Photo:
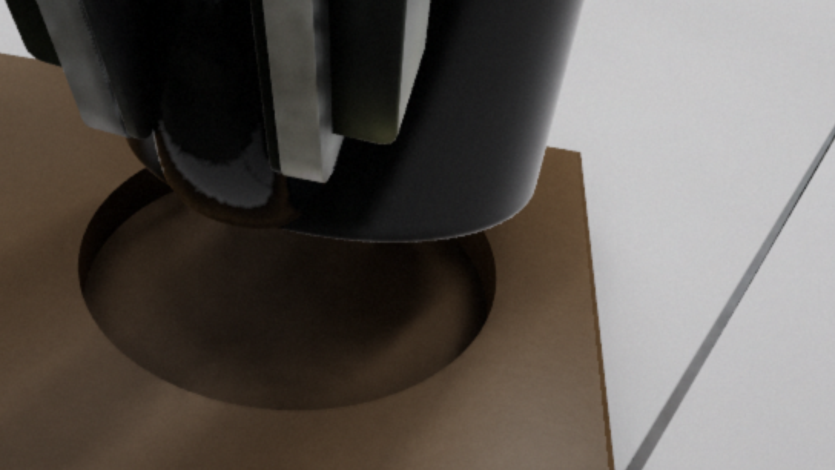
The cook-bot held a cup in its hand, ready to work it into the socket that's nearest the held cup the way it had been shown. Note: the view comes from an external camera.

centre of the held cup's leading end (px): (336, 146)
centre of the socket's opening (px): (296, 248)
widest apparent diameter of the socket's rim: 418 px
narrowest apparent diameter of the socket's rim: 274 px
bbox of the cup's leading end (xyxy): [124, 76, 533, 246]
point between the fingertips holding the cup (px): (242, 101)
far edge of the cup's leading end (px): (338, 81)
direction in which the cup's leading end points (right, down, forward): [-0.19, 0.89, 0.41]
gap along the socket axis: 19.2 mm
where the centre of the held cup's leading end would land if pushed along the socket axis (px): (328, 219)
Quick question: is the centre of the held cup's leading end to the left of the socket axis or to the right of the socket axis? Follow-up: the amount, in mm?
right, 6.2 mm
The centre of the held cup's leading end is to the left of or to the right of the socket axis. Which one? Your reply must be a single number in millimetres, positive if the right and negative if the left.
6.2
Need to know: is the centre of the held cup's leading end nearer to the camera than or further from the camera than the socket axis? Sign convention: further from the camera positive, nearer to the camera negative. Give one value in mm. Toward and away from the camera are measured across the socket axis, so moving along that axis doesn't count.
10.3
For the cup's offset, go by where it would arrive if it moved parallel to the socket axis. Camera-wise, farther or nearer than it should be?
Farther
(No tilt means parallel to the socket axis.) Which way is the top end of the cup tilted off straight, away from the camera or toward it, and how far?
Away from the camera, 11.5 degrees
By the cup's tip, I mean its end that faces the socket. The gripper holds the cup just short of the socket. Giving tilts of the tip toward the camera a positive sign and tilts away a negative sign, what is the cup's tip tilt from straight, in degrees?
+11.5°
